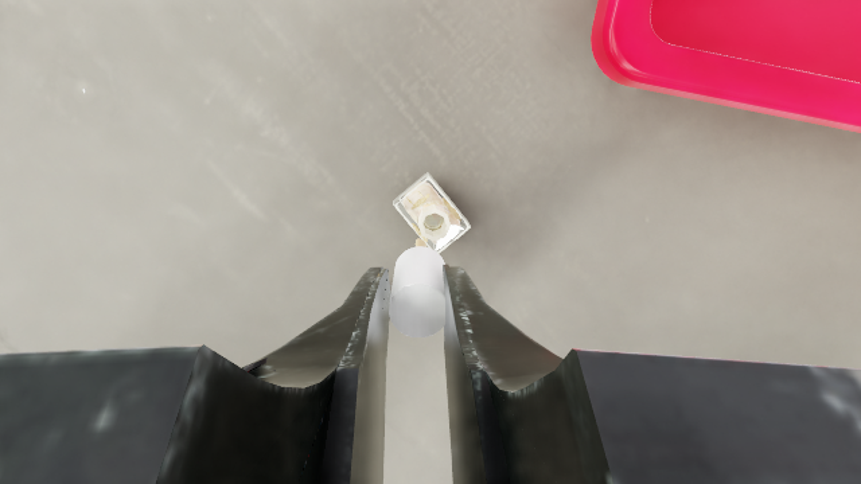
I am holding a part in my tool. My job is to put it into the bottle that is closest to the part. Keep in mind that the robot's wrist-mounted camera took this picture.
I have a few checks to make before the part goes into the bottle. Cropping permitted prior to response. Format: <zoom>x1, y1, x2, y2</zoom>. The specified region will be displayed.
<zoom>350, 190, 490, 330</zoom>
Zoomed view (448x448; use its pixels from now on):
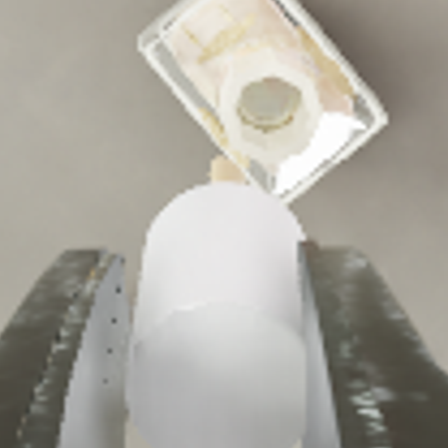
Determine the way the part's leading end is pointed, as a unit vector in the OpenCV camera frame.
[-0.01, -0.31, 0.95]
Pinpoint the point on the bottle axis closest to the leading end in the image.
(271,114)
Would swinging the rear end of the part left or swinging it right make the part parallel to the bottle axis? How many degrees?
right, 1 deg
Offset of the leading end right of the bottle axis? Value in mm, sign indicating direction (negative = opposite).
-4.5
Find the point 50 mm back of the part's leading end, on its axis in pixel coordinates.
(222,363)
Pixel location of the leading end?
(229,167)
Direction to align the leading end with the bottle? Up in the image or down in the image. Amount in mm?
up, 5.7 mm
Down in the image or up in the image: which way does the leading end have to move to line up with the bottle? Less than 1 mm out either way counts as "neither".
up
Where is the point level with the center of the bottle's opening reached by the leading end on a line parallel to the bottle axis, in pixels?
(229,166)
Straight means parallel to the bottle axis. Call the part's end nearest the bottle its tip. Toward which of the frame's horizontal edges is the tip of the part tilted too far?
Toward the top edge
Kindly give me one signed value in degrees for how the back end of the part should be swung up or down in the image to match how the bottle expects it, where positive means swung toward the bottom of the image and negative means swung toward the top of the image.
-9°
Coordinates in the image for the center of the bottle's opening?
(271,113)
